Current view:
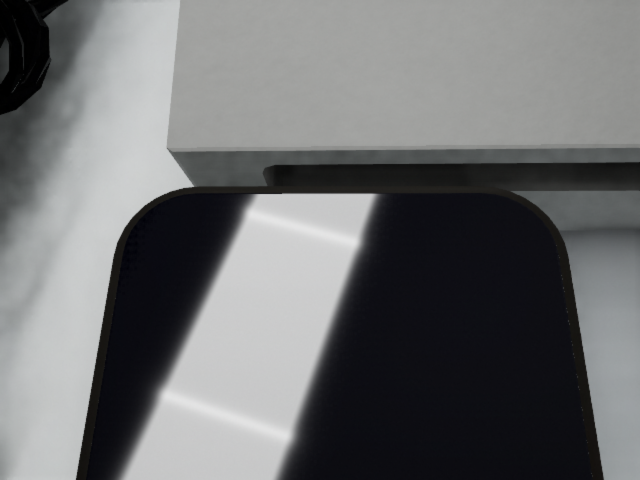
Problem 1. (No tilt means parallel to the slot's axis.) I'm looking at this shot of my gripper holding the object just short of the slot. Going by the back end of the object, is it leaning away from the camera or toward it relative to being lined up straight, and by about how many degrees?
Toward the camera, 8°
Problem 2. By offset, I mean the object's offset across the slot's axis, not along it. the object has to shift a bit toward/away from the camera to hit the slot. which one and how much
away, 9.7 mm
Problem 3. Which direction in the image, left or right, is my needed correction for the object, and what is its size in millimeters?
Right, 22.8 mm
